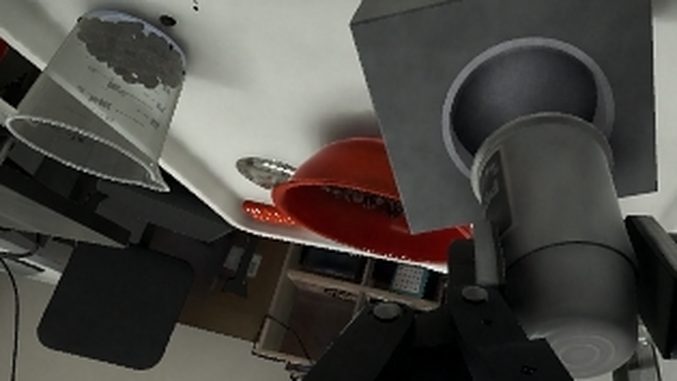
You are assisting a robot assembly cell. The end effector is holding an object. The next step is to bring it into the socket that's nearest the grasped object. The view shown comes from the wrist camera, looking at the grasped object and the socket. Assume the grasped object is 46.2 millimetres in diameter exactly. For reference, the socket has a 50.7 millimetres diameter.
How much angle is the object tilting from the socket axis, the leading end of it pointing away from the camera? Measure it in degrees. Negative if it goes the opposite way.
-10.4

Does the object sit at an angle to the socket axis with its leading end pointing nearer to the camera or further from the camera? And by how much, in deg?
Nearer, 10.4°

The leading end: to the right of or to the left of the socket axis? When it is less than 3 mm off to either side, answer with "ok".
ok

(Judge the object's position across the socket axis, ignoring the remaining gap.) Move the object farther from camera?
No

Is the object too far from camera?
Yes

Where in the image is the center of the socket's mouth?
[527, 122]

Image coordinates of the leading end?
[540, 169]

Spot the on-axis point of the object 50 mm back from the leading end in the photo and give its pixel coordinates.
[565, 287]

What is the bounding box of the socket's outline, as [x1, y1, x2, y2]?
[449, 45, 606, 189]

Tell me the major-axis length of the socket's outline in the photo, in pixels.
159 px

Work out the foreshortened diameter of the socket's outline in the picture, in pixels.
142 px

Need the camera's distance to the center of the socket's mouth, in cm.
19.5 cm

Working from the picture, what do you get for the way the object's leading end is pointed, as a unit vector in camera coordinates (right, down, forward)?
[0.01, -0.67, 0.74]

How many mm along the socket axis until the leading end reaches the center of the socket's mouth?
5 mm

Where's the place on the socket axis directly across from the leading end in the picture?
[528, 129]

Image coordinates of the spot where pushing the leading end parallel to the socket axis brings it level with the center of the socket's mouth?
[538, 162]
